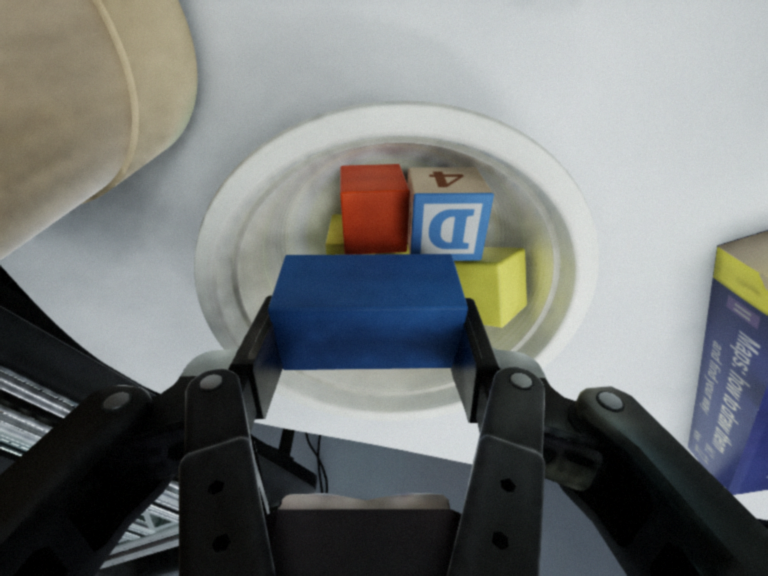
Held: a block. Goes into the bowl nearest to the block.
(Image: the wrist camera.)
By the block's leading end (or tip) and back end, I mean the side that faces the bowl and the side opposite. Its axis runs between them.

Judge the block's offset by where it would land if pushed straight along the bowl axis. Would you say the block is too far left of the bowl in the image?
Yes

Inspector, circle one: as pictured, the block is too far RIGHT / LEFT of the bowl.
Left

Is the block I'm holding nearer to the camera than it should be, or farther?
It's nearer than it should be.

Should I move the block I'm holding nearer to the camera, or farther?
I should move it farther.
